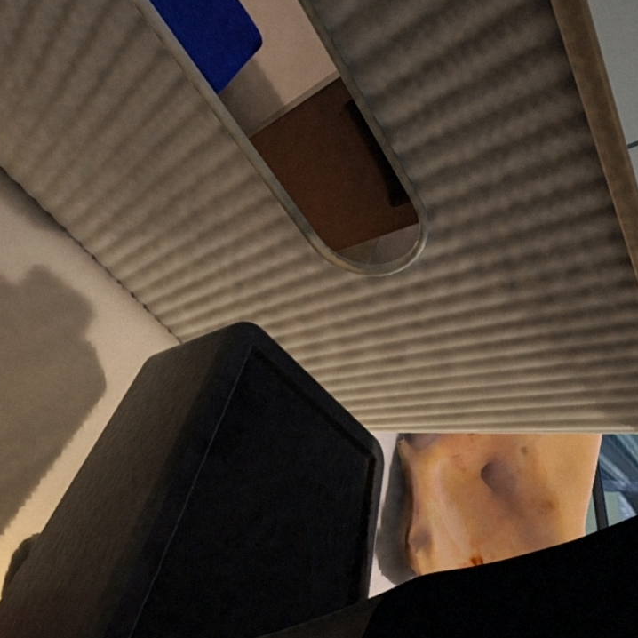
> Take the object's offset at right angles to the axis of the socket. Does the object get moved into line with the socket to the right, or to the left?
left
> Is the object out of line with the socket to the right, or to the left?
right
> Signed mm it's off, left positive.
-1 mm
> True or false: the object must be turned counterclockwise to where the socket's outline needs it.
False
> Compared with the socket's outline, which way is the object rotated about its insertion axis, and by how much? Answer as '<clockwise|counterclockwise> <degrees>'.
counterclockwise 2
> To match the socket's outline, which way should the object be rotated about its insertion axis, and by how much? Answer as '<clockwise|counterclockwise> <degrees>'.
clockwise 2
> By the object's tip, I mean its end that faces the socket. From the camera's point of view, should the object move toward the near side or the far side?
Toward the far side.
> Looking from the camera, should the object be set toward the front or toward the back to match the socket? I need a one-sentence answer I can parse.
It should be set toward the back.
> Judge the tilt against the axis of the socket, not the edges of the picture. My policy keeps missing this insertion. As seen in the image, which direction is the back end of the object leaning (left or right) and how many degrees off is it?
Right, 7 degrees
